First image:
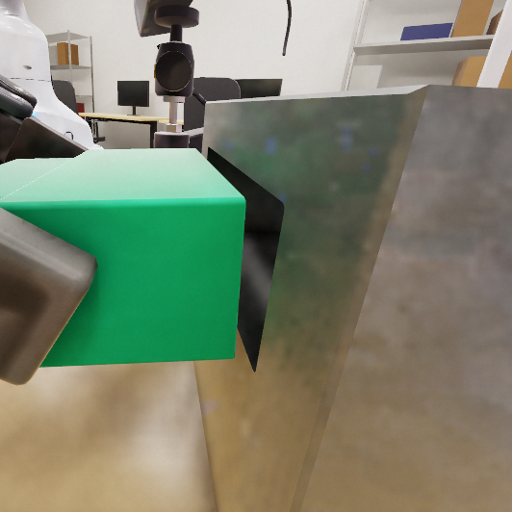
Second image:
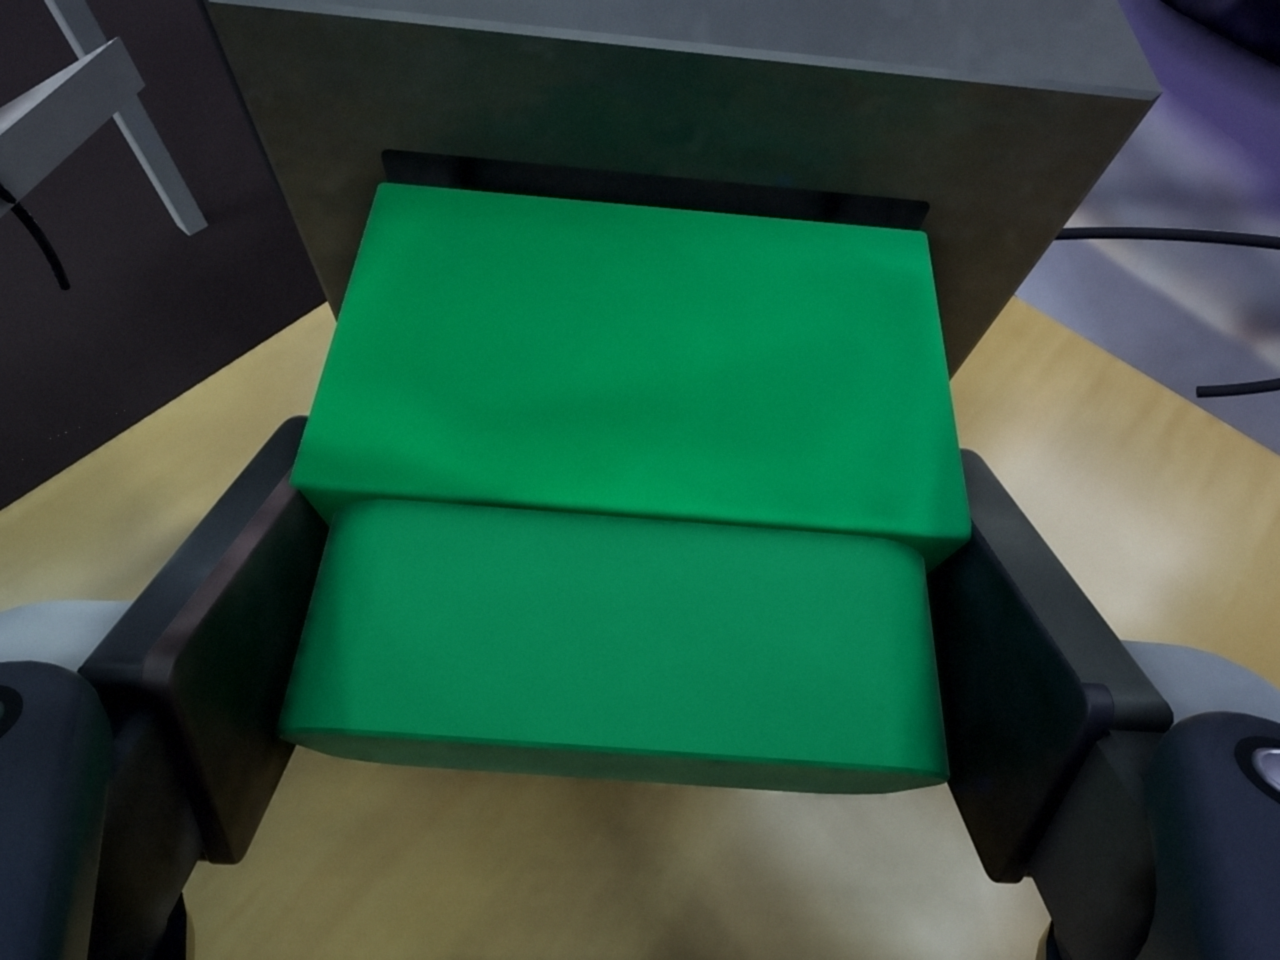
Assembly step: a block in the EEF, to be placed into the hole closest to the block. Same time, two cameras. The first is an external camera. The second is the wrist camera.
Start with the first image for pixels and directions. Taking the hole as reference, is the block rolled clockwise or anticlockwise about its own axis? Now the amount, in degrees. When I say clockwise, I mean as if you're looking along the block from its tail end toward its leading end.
0.9 degrees anticlockwise
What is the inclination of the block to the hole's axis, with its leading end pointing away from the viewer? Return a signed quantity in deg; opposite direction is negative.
-1.7
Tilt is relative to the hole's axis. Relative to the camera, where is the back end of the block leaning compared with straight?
Away from the camera
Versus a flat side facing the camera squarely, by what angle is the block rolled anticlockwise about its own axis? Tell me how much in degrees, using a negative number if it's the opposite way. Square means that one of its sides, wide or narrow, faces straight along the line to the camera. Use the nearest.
-21.3
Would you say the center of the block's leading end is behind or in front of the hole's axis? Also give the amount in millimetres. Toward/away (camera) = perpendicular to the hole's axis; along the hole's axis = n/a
0.1 mm in front
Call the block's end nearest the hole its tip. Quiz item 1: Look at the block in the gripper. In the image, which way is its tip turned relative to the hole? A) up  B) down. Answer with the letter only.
A
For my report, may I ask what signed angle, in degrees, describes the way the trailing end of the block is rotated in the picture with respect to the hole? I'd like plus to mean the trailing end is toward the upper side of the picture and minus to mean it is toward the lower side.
-2.5°
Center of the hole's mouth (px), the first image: (223,223)
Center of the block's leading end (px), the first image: (208,220)
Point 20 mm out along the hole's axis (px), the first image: (149,222)
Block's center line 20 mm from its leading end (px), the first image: (133,222)
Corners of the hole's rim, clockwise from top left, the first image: (208,146), (285,204), (254,375), (201,230)
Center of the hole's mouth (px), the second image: (648,278)
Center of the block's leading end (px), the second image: (646,297)
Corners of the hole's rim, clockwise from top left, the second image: (378,148), (933,201), (844,372), (428,337)
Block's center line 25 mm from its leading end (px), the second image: (634,465)
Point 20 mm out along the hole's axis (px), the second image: (642,398)
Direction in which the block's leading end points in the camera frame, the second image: [0.06, -0.89, 0.45]
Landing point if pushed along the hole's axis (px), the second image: (647,273)
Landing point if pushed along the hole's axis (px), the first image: (224,220)
